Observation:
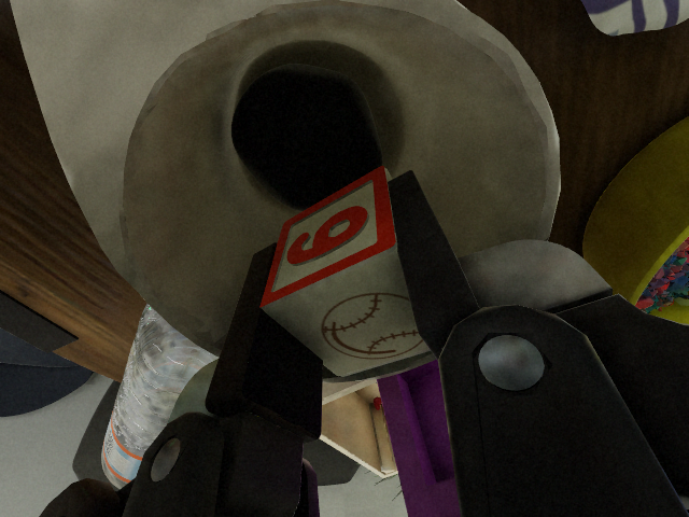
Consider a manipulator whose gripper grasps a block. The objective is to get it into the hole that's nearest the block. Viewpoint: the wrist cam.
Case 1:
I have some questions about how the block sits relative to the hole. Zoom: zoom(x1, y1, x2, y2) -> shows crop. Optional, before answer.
zoom(210, 87, 640, 517)
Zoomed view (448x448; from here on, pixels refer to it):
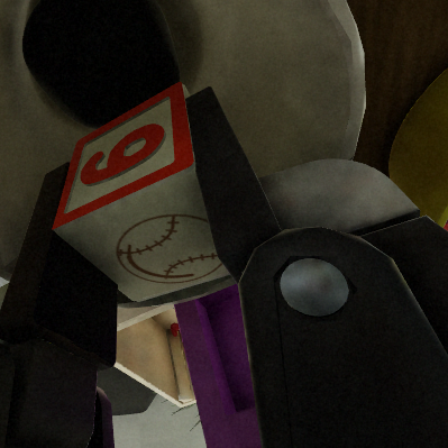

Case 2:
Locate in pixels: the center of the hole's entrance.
(260, 325)

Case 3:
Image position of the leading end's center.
(186, 232)

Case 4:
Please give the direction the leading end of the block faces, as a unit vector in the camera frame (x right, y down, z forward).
[0.54, 0.64, 0.54]

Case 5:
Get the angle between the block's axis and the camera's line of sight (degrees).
44

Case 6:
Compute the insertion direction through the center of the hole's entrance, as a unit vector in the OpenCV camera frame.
[0.53, 0.65, 0.54]

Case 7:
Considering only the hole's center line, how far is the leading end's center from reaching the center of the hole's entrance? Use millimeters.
40 mm

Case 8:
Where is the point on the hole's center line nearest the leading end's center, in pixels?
(204, 256)

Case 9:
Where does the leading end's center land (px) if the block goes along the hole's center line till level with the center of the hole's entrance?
(241, 302)

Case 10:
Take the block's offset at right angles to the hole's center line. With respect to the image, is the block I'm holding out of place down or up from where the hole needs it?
up

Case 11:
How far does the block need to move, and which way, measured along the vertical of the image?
8 mm toward the bottom

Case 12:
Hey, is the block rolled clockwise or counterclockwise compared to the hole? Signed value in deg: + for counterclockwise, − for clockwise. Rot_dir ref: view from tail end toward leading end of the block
-10

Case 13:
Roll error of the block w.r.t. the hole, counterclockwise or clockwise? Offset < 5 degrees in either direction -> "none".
clockwise

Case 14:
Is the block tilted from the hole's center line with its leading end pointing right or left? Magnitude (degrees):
1 degree right

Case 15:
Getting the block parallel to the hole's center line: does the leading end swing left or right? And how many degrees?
1 degree left

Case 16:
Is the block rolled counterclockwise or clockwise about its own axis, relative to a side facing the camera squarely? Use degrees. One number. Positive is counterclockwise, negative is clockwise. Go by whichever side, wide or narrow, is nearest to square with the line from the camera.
-25

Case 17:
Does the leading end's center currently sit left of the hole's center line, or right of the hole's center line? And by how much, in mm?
3 mm left

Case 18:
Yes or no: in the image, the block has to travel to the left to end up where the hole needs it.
No

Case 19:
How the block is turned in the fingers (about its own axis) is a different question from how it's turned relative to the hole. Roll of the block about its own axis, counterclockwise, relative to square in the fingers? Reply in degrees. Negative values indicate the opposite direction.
-2

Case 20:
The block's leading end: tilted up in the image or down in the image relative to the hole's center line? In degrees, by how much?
0 degrees
